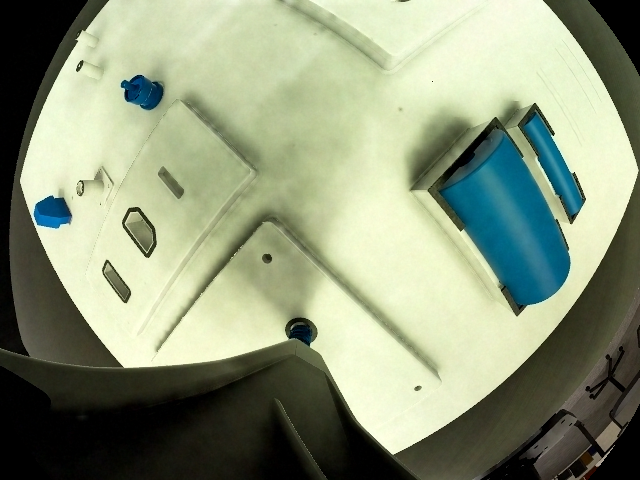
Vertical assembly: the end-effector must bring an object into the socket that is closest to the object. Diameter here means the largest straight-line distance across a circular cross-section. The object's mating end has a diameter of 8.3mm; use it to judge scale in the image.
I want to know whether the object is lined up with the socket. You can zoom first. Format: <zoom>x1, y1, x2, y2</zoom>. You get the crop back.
<zoom>250, 270, 350, 370</zoom>
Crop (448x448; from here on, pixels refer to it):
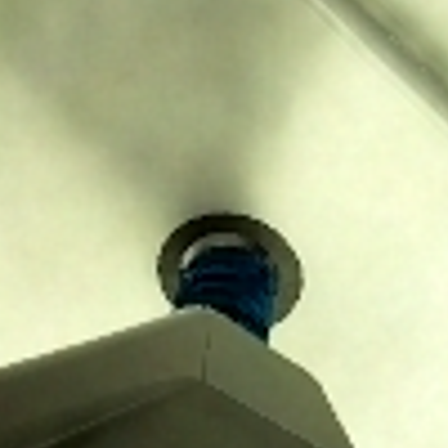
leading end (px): [228, 284]
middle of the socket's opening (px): [229, 276]
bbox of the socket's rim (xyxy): [180, 233, 279, 317]
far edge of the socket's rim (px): [219, 316]
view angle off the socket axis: 33°
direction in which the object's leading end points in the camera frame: [0.04, -0.13, 0.99]
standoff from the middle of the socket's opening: 1.3 mm
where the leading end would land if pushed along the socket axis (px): [230, 276]
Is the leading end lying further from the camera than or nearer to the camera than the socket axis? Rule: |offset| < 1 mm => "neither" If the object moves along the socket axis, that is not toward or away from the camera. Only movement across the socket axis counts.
neither
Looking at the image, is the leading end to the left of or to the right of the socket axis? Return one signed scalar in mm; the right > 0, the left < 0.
+0.1
